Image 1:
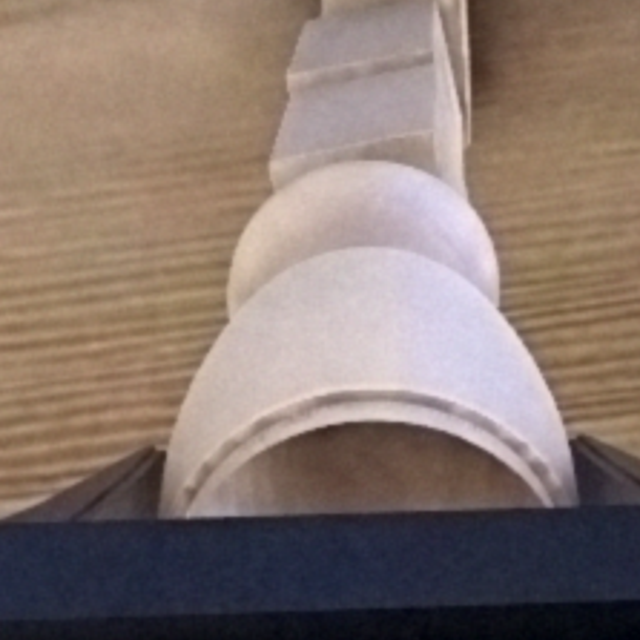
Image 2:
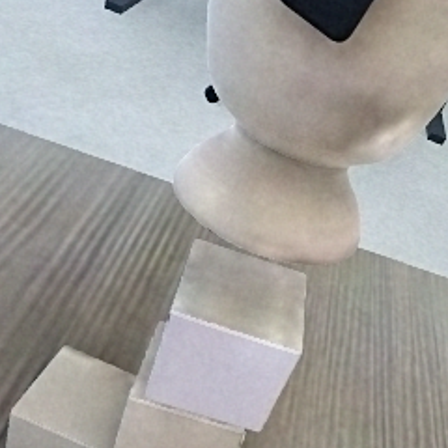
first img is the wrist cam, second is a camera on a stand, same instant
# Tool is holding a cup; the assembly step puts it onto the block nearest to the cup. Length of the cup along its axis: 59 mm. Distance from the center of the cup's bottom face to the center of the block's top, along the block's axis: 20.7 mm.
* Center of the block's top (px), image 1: (368, 229)
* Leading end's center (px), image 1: (364, 286)
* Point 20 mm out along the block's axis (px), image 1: (359, 299)
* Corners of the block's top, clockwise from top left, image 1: (263, 165), (433, 131), (472, 293), (305, 324)
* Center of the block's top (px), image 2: (246, 289)
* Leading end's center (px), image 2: (266, 209)
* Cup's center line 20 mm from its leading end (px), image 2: (300, 121)
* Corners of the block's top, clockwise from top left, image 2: (195, 234), (309, 273), (304, 352), (170, 309)
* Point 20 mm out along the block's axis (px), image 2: (275, 219)
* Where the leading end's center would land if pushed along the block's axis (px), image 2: (237, 282)
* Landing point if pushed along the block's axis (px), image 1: (372, 215)

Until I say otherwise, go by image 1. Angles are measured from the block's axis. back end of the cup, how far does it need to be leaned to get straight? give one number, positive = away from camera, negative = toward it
+2°

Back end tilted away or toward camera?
toward

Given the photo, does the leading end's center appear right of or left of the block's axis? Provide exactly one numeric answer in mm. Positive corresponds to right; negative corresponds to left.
+0.4

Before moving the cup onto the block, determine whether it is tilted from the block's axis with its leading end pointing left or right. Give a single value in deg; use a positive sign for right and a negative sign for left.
-5

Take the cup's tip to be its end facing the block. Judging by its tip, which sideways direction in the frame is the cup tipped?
Left

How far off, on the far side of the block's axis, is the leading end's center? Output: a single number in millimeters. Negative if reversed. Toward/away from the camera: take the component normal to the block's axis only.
-2.7

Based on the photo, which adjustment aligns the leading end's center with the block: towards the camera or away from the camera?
Away
